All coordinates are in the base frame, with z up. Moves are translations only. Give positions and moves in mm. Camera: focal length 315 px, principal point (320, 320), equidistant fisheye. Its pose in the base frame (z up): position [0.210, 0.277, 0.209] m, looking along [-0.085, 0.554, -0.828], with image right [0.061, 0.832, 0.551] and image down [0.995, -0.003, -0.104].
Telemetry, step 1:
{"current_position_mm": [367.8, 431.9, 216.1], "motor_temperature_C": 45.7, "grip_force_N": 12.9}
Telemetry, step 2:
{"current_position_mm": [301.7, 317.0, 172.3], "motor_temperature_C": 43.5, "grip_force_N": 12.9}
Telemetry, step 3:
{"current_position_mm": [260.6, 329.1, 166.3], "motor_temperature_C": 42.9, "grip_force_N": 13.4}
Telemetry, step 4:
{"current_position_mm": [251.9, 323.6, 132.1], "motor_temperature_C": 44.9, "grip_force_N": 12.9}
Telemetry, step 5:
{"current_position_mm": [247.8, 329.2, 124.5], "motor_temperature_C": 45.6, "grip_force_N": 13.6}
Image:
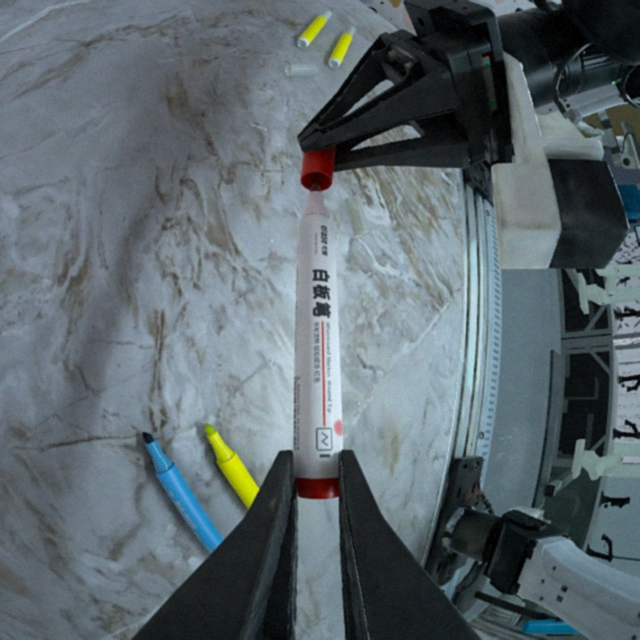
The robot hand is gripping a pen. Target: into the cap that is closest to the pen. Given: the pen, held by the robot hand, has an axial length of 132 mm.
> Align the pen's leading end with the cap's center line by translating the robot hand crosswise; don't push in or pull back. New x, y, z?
[247.9, 329.6, 124.2]
